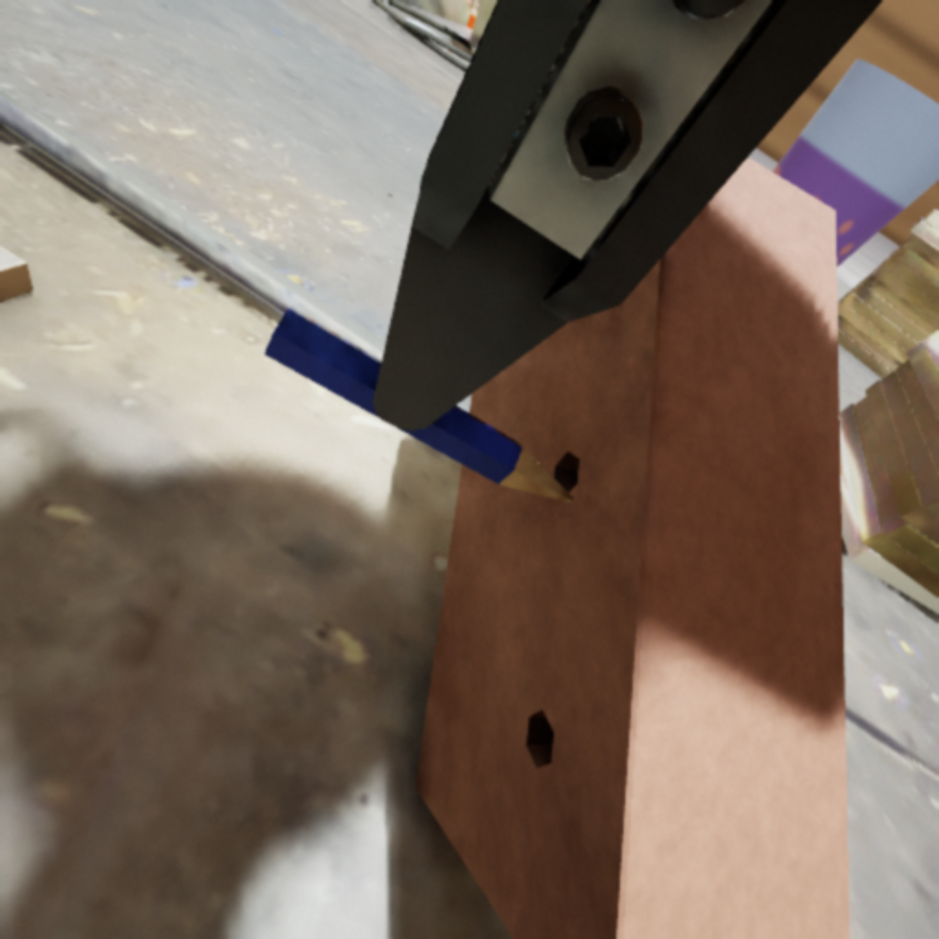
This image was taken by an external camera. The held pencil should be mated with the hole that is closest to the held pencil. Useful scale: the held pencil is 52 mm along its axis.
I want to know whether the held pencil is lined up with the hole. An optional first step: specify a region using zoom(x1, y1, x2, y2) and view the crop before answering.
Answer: zoom(370, 340, 670, 640)
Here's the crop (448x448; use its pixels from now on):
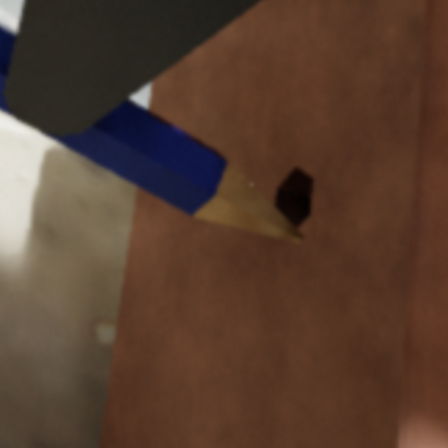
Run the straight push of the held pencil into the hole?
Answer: Not yet. Swing the held pencil's rear end 15° toward the bottom of the picture, pivoting on its leading end. Shift the held pencil 4.1 mm toward the top of the picture and 7.3 mm to the far side. Then push it straight in.
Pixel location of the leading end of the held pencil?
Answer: (300, 238)
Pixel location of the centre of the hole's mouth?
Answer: (292, 201)
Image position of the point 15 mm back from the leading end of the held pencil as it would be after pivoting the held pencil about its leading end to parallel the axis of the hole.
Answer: (181, 212)
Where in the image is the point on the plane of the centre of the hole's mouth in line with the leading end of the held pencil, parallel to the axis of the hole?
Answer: (318, 242)
